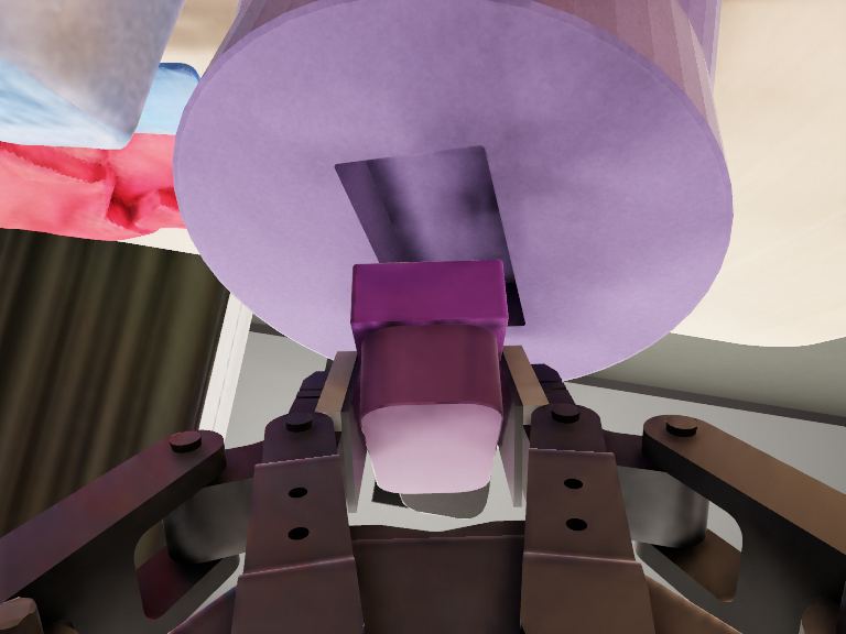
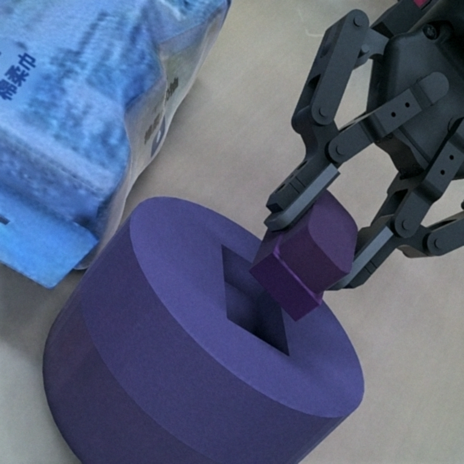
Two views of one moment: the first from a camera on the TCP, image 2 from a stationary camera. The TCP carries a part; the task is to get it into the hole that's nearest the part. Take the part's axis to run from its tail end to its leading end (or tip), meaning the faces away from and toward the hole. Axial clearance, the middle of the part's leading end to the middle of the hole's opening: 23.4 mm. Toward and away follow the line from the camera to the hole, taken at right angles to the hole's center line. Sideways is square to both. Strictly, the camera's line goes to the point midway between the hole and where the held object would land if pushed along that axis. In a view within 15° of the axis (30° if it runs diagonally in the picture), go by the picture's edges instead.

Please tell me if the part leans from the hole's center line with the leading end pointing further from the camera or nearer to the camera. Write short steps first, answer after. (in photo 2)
If it were straight, the part would be seen about 70° from end-on
It's seen about 66° from end-on
Its tail end leans 70 - 66 = 4° nearer to the camera, so its leading end points further from the camera
Answer: further
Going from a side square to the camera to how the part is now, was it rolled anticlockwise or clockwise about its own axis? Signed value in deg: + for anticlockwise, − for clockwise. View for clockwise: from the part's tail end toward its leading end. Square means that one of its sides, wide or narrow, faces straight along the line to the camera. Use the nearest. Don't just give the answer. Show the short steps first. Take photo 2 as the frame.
Across its leading end, its midline runs from (260, 241) to (305, 290)
Square to the camera, that would run from (262, 239) to (303, 293)
So it's rolled about 15° anticlockwise
Answer: 15
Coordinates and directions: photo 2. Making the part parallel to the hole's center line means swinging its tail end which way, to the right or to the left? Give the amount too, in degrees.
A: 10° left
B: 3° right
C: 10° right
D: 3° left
A
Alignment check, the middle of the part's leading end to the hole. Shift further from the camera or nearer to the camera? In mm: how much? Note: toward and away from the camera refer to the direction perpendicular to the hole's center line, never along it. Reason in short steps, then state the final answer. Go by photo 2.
Photo 2: leading end at (283, 266), hole at (253, 296)
Photo 1: leading end at (428, 333), hole at (440, 254)
Let g be the gap along the axis, d the offset away from photo 2's camera, and s the offset to the right in photo 2
s ≈ 0.6 mm
In photo 2 it looks 20.0 mm out along the axis: 0.92 g + 0.4 d = 20.0
In photo 1 it looks 20.0 mm out along the axis: 0.75 g - 0.66 d + 0.06 s = 20.0
Solving: g = 23.4 mm, d = -3.7 mm
Answer: 3.7 mm further
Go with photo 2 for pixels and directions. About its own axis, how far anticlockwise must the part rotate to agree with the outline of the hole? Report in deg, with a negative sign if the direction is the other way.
14
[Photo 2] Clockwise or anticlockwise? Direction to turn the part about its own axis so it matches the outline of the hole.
anticlockwise
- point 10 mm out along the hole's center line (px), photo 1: (435, 282)
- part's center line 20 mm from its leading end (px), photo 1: (430, 407)
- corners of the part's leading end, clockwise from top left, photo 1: (352, 262), (502, 257), (483, 384), (375, 387)
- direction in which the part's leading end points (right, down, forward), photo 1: [-0.02, -0.86, 0.51]
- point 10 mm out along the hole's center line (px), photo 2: (266, 282)
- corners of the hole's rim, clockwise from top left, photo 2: (221, 243), (275, 278), (289, 357), (226, 318)
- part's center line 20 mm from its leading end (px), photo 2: (315, 242)
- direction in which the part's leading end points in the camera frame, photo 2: [-0.71, 0.57, 0.42]
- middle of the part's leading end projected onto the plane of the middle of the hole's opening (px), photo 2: (252, 299)
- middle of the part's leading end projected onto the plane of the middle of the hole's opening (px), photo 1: (440, 263)
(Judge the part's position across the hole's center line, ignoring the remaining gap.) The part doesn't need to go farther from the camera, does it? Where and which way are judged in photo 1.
No, it doesn't.
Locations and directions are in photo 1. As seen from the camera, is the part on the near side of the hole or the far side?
far
